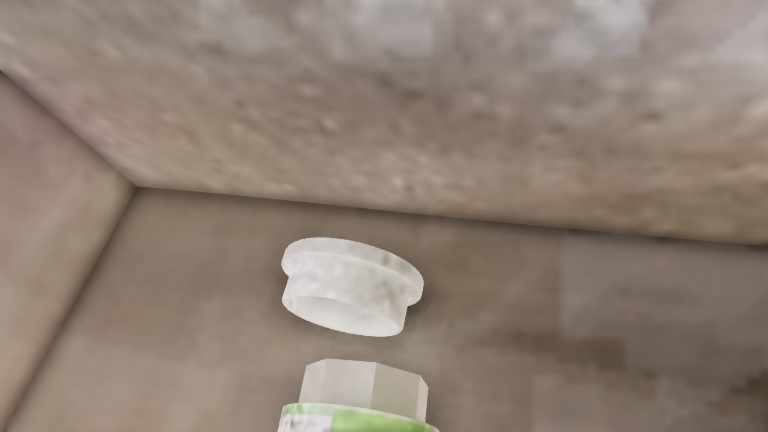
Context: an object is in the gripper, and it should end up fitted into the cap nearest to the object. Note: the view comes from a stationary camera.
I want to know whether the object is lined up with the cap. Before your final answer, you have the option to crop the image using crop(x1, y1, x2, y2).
crop(200, 62, 570, 432)
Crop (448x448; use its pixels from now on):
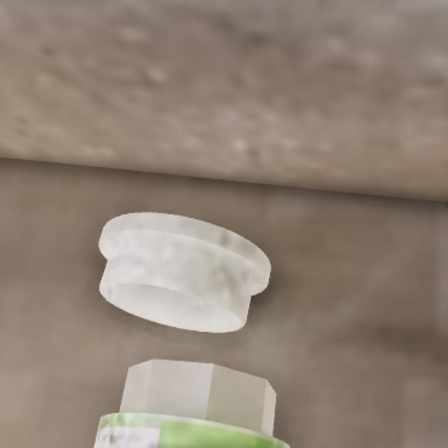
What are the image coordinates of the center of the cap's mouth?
(172, 308)
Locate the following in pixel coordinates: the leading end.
(203, 380)
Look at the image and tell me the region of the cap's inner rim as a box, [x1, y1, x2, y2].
[102, 282, 240, 330]
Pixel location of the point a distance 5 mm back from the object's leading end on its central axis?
(198, 412)
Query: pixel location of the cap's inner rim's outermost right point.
(242, 324)
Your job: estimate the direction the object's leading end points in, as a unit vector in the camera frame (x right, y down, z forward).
[0.14, -0.85, 0.50]
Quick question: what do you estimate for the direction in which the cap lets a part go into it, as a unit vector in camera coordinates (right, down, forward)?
[0.20, -0.87, 0.44]
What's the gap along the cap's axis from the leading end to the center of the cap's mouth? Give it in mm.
13 mm
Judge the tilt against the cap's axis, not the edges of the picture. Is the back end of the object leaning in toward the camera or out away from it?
toward
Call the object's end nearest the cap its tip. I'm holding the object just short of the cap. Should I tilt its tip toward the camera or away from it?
Toward the camera.
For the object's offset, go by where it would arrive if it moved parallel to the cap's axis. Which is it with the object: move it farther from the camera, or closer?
Move it farther from the camera, 14 mm.
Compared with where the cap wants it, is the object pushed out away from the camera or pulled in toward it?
Pulled in
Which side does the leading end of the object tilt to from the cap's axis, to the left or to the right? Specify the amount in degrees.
3 degrees left
